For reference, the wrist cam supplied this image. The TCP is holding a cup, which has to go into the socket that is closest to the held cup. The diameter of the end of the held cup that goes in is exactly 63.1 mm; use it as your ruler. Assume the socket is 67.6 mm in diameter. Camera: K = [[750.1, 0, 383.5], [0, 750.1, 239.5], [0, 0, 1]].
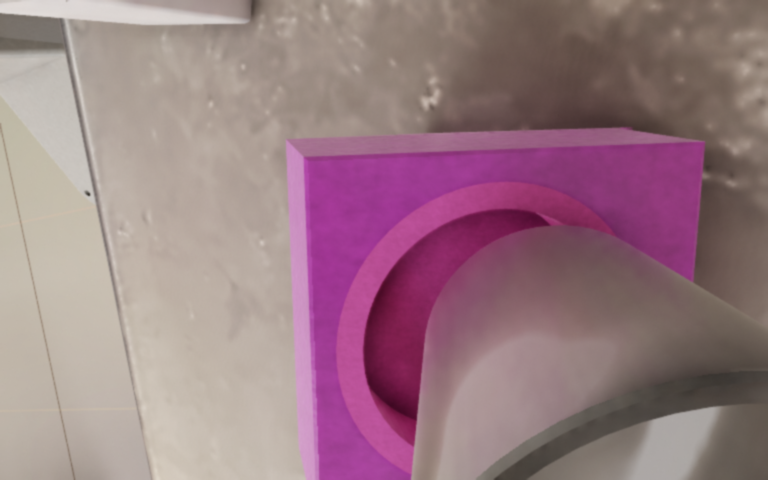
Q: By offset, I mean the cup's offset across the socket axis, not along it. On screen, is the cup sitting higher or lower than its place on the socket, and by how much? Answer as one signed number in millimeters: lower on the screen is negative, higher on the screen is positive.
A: +3.1 mm

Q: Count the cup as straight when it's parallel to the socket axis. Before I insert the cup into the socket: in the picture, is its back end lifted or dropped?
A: Dropped

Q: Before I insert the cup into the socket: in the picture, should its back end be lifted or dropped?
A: Lifted

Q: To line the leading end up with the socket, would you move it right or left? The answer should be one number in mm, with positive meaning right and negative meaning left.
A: -9.8

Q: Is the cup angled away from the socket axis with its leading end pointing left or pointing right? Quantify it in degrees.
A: right, 12°

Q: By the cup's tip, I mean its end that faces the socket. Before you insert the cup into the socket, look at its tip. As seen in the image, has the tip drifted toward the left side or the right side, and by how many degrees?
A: The right side, 12 degrees
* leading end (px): [547, 339]
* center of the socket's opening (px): [495, 341]
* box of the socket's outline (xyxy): [363, 208, 618, 464]
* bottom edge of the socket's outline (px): [491, 463]
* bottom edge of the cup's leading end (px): [540, 443]
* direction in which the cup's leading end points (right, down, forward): [0.00, -0.29, 0.96]
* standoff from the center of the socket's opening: 8.8 mm
